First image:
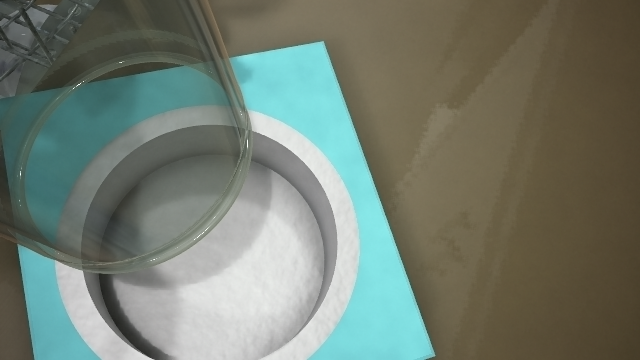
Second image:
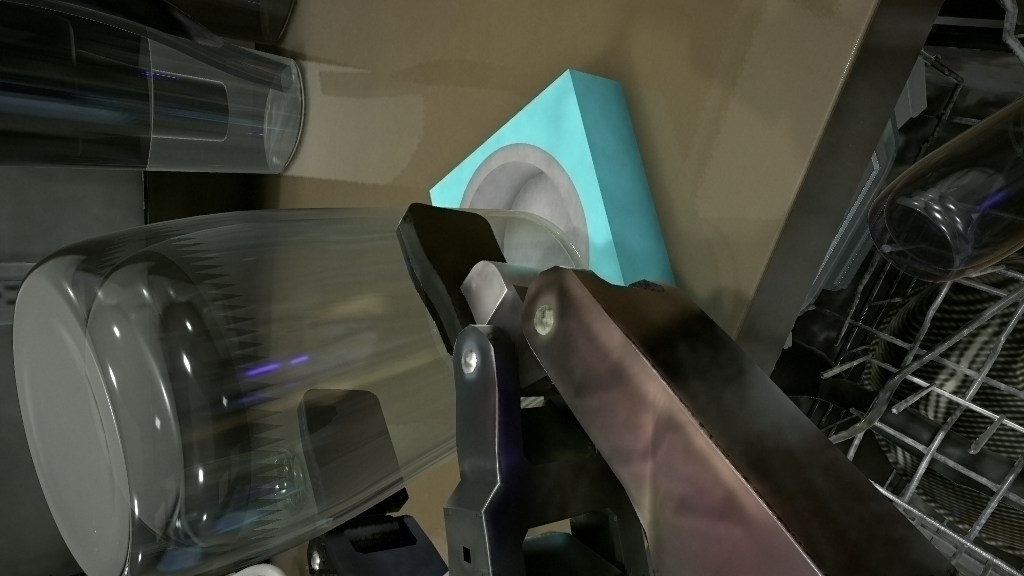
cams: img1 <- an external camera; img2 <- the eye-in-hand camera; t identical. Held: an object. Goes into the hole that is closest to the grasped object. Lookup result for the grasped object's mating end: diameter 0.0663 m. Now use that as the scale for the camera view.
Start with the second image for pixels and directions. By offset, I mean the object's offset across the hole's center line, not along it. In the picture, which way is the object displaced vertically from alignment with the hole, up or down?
Down
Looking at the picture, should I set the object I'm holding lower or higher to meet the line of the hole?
higher
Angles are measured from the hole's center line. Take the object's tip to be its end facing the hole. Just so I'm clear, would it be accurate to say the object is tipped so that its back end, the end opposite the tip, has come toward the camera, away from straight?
Yes
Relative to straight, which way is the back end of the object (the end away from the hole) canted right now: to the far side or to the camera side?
Camera side
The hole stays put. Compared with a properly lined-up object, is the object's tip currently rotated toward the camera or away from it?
The tip is rotated 16° away from the camera.
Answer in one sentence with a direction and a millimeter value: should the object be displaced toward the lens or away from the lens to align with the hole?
It should be displaced 20.6 mm away from the lens.
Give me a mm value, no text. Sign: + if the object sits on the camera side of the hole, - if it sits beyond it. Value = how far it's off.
20.6
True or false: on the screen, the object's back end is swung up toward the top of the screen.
False
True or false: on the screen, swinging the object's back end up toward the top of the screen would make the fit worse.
False
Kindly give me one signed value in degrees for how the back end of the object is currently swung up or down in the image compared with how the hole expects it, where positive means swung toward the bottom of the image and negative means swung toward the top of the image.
+5°
